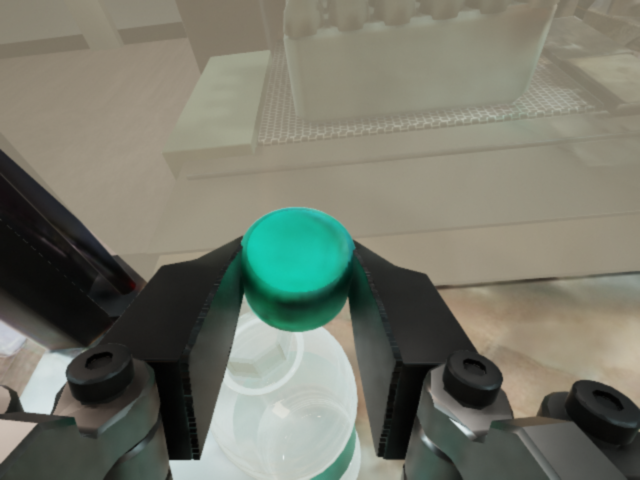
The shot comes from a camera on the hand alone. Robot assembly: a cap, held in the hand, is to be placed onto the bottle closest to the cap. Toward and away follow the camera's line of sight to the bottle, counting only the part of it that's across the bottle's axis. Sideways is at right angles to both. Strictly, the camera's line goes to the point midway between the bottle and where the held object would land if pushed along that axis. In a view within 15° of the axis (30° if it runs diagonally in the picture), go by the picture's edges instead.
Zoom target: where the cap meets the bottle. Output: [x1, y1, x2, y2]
[160, 150, 450, 440]
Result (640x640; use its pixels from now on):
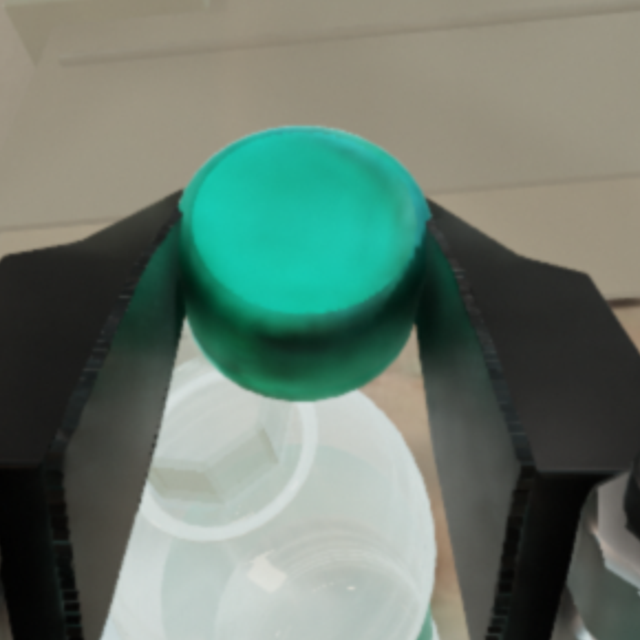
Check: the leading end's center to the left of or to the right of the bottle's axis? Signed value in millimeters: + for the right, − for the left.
18.8
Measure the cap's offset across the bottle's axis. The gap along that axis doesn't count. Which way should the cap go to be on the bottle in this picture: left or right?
left
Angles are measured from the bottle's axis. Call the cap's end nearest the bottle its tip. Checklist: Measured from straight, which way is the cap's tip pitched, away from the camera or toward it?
The tip is pitched 9° away from the camera.
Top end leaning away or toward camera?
toward
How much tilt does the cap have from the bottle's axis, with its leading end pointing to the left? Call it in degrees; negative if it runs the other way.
7
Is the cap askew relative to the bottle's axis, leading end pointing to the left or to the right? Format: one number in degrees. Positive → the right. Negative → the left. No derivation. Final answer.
-7
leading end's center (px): (302, 292)
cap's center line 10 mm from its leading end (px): (304, 251)
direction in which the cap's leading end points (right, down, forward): [-0.07, 0.60, 0.79]
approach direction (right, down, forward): [0.10, 0.67, 0.74]
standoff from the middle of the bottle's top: 16.1 mm
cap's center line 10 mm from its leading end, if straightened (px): (290, 245)
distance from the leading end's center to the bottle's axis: 19.0 mm
